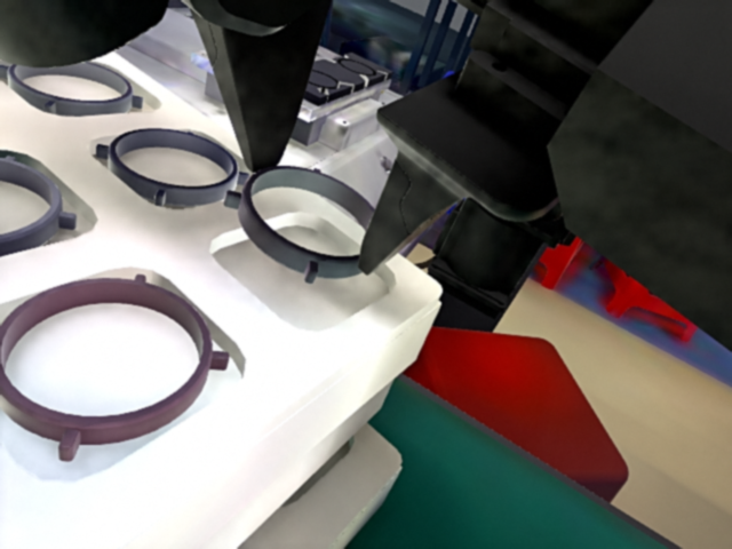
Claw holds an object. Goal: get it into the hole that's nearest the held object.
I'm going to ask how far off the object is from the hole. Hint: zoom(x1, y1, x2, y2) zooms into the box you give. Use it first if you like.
zoom(130, 70, 460, 400)
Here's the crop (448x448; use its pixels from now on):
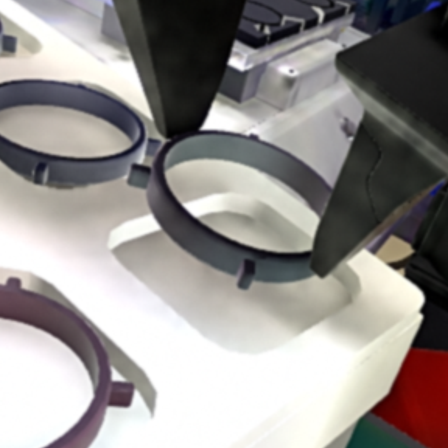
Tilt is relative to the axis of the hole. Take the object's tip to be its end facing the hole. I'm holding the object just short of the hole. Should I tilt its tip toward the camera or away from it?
Toward the camera.
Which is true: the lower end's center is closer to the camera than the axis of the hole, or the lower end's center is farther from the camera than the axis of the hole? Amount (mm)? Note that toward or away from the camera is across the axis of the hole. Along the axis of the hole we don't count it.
Farther, 0.8 mm
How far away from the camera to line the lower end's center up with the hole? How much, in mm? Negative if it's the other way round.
-0.8
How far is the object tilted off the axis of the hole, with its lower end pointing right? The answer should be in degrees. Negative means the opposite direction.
-5
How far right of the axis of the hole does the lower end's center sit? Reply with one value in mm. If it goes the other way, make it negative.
-2.5
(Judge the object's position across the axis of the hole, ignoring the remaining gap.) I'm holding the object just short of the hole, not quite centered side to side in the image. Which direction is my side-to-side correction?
Rightward.
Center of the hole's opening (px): (240,262)
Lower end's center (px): (244,214)
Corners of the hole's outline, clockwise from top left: (85,234), (242,185), (380,287), (240,371)
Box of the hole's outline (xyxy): [85, 185, 380, 371]
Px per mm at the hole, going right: 4.1
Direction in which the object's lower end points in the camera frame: [-0.39, 0.70, 0.60]
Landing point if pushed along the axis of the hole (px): (231,257)
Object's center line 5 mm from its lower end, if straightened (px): (249,196)
